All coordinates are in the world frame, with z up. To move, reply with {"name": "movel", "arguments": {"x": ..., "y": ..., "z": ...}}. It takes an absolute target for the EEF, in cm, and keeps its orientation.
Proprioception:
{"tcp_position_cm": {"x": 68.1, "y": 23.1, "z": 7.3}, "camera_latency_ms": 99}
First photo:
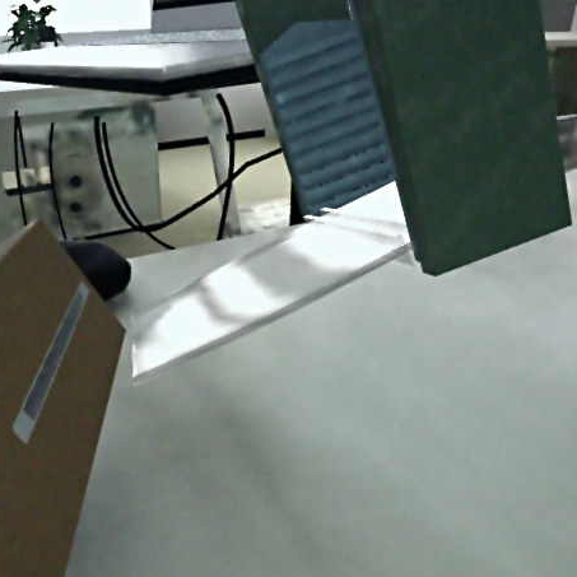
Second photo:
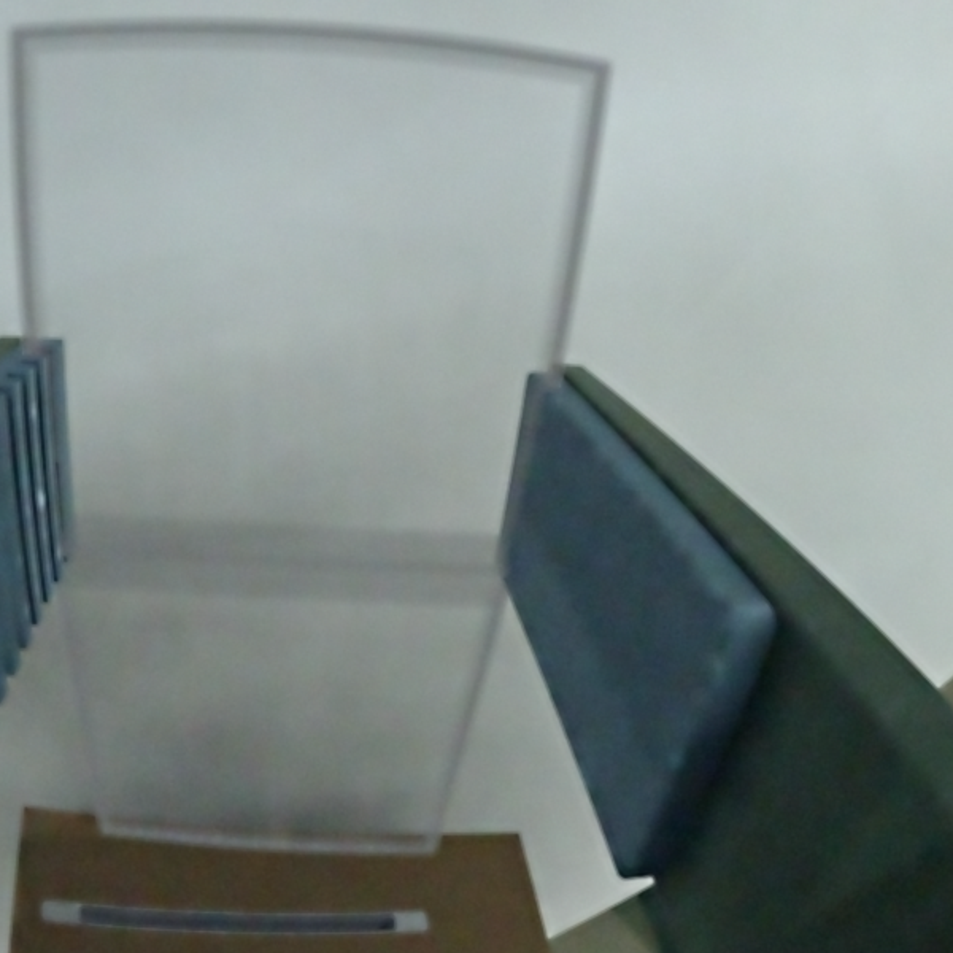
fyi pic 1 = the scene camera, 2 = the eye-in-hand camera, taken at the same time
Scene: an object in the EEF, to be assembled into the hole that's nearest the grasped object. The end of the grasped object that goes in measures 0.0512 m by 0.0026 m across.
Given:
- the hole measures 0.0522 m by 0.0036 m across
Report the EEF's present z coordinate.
7.3

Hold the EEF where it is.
{"name": "movel", "arguments": {"x": 68.1, "y": 23.1, "z": 7.3}}
